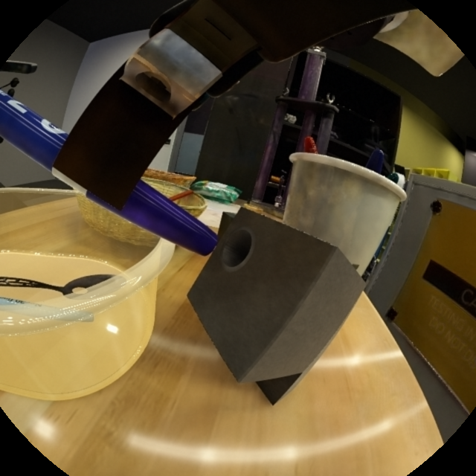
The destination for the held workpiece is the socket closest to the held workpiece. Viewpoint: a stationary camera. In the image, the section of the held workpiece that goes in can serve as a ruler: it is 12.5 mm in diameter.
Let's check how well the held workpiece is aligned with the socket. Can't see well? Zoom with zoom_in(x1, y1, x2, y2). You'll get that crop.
zoom_in(80, 180, 290, 390)
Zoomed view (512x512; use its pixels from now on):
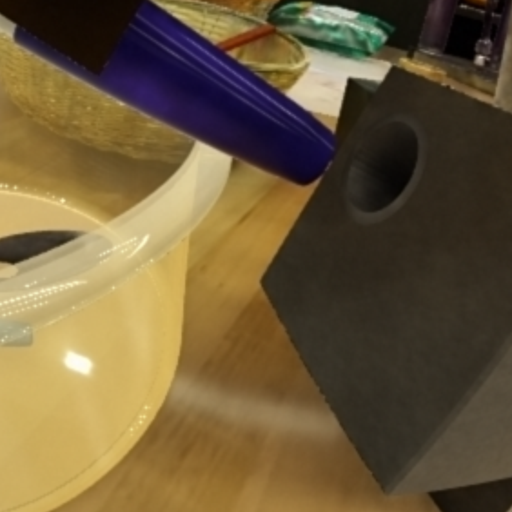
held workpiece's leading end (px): (313, 156)
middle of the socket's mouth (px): (380, 166)
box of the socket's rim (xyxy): [347, 121, 418, 212]
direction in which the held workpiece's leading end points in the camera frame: [0.66, 0.44, 0.61]
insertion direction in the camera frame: [0.70, 0.42, 0.59]
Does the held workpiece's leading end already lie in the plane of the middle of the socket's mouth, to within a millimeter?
no
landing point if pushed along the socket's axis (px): (369, 185)
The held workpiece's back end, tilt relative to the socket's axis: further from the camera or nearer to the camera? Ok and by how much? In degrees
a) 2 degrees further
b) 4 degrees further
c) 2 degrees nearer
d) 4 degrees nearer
c
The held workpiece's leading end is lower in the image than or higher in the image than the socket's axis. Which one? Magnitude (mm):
3.6 mm lower
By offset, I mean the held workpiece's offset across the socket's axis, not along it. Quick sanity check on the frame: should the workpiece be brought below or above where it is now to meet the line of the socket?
Above
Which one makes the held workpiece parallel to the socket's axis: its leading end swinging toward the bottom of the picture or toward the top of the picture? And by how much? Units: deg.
2 degrees up
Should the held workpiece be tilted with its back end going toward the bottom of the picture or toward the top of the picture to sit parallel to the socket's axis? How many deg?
2 degrees down
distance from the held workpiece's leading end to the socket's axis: 3.6 mm
